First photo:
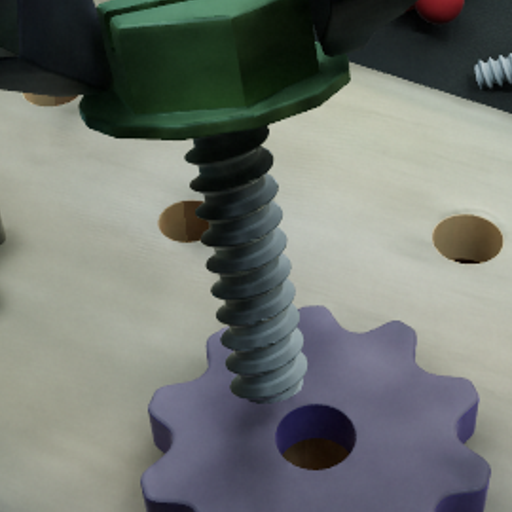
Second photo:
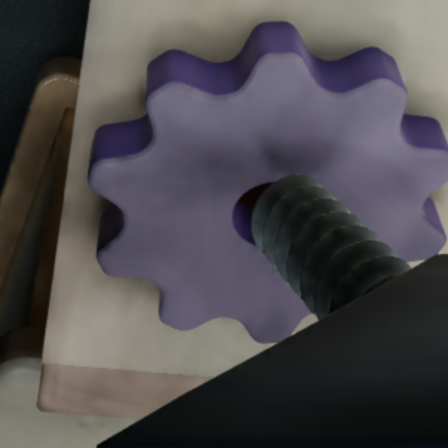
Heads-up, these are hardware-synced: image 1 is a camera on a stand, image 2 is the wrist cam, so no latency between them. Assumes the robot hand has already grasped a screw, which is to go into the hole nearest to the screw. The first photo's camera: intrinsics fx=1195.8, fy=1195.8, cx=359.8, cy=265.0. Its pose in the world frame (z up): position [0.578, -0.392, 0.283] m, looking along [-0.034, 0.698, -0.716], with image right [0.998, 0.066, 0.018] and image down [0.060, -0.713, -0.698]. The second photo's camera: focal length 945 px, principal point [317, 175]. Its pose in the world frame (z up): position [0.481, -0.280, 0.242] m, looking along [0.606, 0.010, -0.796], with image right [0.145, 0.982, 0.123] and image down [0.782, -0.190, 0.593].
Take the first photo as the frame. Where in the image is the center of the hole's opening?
[315, 436]
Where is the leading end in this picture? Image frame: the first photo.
[267, 388]
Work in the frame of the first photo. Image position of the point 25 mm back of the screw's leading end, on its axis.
[239, 235]
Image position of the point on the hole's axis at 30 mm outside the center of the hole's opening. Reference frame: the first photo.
[313, 300]
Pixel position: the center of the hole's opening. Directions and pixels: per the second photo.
[274, 216]
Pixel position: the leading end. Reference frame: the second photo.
[287, 208]
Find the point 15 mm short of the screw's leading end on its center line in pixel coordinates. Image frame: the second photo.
[335, 258]
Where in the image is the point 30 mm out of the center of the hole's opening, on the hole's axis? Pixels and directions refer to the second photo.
[296, 375]
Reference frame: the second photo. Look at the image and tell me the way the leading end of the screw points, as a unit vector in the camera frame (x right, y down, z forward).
[-0.41, -0.37, 0.84]
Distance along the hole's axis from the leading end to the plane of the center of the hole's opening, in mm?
7.7 mm
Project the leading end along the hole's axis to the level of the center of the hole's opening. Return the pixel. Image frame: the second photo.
[281, 173]
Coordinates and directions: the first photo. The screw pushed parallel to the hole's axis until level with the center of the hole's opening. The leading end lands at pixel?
[269, 420]
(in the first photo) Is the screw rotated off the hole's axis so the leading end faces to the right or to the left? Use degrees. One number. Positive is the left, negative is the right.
-7
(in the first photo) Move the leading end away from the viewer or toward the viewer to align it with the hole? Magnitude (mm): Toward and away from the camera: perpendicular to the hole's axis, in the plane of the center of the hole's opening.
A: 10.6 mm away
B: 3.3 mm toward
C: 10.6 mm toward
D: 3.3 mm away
B
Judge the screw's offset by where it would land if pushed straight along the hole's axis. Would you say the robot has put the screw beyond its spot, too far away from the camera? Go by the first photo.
Yes
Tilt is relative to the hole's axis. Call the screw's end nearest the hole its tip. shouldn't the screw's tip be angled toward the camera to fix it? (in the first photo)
no
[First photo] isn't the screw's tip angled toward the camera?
yes
